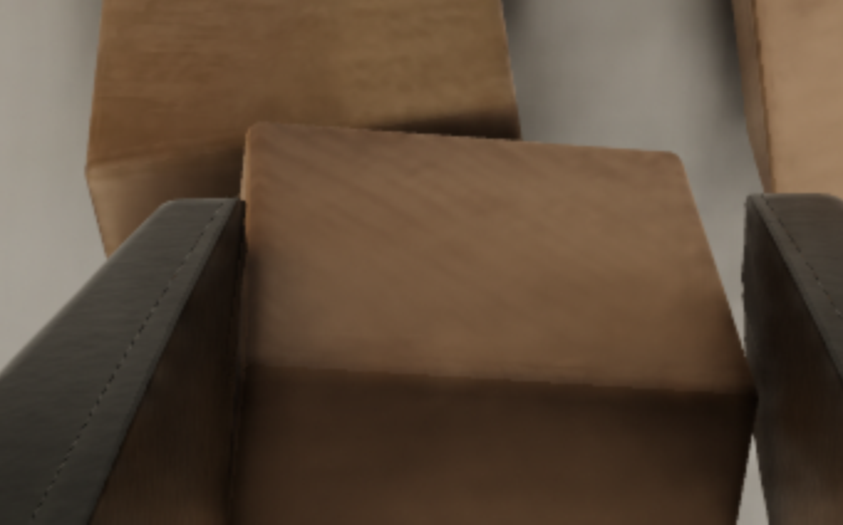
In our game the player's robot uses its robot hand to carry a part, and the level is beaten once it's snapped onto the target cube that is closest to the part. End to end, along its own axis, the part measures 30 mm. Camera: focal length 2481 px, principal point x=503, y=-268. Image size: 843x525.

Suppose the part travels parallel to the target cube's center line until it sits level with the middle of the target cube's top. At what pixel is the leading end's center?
x=438, y=288

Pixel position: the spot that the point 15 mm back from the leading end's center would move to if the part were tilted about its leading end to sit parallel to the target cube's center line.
x=456, y=481

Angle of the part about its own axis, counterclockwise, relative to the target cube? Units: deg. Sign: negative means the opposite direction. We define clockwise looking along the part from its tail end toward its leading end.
-14.9

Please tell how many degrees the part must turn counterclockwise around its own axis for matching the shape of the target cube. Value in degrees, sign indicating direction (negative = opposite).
14.9

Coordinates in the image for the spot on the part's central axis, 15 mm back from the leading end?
x=456, y=449

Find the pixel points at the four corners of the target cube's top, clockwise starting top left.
x=78, y=170, x=519, y=103, x=567, y=430, x=161, y=493

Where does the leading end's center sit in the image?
x=442, y=324

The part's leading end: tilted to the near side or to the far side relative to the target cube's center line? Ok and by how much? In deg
9.6° to the far side

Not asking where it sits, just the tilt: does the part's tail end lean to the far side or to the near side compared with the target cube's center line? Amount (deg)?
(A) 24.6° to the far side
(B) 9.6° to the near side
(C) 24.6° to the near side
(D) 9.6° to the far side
B

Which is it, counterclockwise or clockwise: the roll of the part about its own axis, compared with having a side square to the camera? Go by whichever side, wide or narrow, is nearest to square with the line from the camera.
clockwise

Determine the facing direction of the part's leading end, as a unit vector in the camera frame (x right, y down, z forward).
[-0.09, -0.31, 0.95]

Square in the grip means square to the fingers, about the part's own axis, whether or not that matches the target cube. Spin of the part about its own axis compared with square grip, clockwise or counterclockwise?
clockwise

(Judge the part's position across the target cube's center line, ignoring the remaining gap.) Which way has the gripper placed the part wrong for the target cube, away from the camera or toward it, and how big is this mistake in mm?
Toward the camera, 0.8 mm.

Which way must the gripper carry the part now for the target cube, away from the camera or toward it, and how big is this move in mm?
Away from the camera, 0.8 mm.

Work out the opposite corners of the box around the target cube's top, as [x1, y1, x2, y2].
[78, 103, 567, 493]

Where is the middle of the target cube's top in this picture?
x=333, y=305
